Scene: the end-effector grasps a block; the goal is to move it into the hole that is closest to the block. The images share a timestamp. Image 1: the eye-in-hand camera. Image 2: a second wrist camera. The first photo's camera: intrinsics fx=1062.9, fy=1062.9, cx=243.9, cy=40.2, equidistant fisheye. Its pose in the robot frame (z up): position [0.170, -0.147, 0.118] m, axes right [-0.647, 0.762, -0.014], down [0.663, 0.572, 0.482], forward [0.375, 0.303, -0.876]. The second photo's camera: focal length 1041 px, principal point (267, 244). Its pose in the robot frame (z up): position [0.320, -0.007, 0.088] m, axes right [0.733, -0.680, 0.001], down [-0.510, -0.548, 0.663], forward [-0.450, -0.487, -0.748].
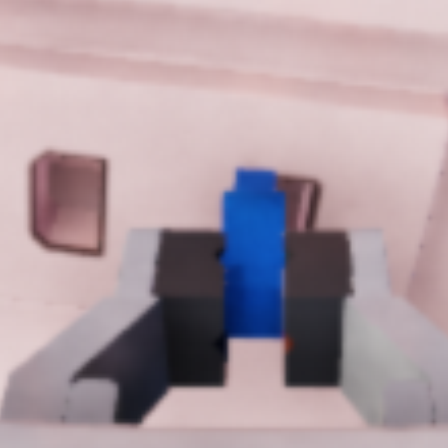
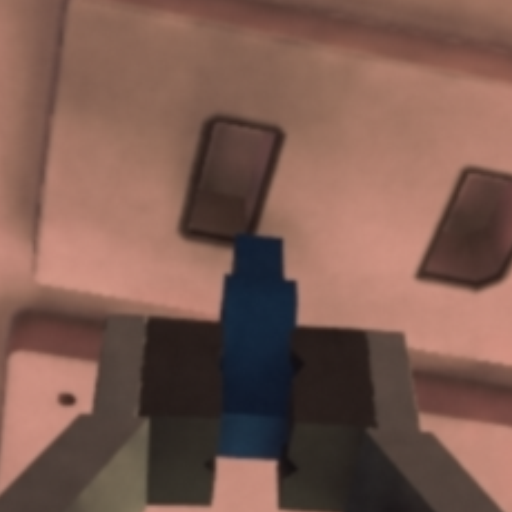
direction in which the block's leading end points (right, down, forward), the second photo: [-0.01, -0.72, 0.69]
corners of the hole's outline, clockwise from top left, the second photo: (214, 121), (277, 134), (245, 244), (187, 234)
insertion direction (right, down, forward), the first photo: [0.01, -0.48, 0.88]
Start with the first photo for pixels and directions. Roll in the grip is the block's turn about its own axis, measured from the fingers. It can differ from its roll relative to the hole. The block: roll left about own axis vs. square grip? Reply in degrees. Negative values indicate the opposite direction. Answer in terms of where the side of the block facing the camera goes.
0
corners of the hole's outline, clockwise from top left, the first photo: (263, 179), (314, 184), (297, 273), (249, 269)
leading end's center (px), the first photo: (256, 215)
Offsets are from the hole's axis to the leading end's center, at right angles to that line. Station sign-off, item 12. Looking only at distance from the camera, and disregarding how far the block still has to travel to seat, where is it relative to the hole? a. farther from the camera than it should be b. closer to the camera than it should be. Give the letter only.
b
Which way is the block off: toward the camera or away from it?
Toward the camera, 10 mm.
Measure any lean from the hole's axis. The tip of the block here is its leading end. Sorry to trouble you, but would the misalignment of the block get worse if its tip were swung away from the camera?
Yes
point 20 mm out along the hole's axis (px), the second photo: (226, 286)
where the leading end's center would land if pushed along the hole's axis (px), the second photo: (253, 239)
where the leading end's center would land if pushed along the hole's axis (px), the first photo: (256, 184)
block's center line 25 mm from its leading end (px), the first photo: (252, 312)
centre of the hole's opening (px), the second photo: (230, 186)
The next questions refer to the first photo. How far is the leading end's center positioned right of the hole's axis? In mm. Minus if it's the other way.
-4
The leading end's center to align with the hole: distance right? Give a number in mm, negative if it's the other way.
+4
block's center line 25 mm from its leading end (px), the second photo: (253, 432)
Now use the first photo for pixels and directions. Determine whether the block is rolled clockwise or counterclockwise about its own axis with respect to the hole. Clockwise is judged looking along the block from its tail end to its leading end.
counterclockwise
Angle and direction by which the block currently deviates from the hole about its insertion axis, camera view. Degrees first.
8° counterclockwise
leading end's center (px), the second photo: (253, 279)
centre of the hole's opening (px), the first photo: (280, 228)
